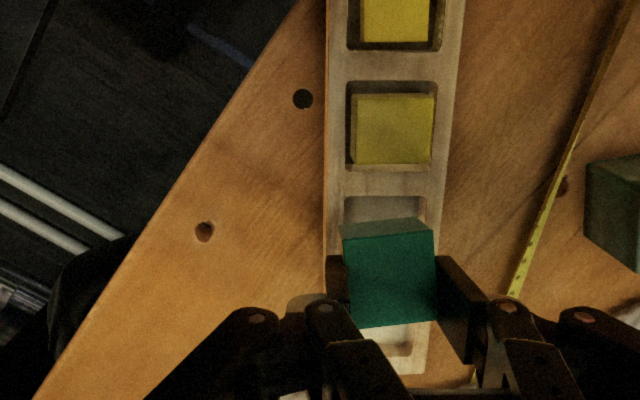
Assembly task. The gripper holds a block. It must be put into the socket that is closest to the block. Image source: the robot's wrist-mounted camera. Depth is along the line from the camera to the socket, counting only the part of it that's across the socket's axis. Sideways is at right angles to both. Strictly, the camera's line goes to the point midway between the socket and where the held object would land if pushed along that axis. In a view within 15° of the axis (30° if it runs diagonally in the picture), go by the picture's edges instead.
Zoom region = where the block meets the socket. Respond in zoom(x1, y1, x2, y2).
zoom(230, 180, 420, 370)
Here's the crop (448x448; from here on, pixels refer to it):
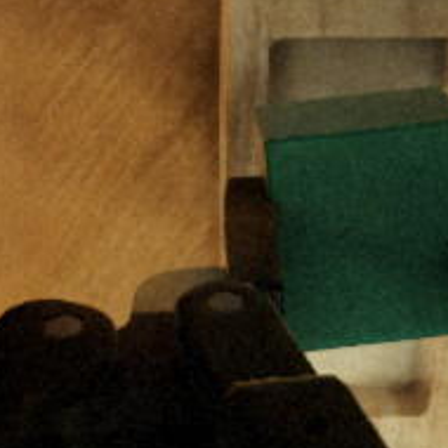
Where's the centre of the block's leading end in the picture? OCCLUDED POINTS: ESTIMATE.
(353, 190)
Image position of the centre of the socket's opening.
(361, 131)
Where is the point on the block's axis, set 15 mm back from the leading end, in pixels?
(370, 219)
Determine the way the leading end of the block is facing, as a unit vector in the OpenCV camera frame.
[-0.04, -0.17, 0.98]
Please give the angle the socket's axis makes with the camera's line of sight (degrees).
27
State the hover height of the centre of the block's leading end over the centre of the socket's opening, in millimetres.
28.3
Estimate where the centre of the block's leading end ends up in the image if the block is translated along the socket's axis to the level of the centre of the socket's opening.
(329, 121)
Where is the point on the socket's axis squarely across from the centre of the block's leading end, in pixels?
(389, 201)
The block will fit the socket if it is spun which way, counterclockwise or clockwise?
clockwise
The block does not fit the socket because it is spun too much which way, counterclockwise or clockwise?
counterclockwise
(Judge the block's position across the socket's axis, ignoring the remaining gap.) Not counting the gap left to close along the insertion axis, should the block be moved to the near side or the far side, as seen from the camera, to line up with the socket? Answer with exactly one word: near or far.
far
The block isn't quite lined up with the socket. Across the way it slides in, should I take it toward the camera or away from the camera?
away
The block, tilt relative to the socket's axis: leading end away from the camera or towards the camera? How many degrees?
10° away
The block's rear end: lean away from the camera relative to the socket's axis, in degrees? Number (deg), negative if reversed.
-10
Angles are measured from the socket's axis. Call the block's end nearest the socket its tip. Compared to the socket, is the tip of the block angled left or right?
Left.
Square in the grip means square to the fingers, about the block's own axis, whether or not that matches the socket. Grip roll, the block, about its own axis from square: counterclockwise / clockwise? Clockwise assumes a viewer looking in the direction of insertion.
counterclockwise
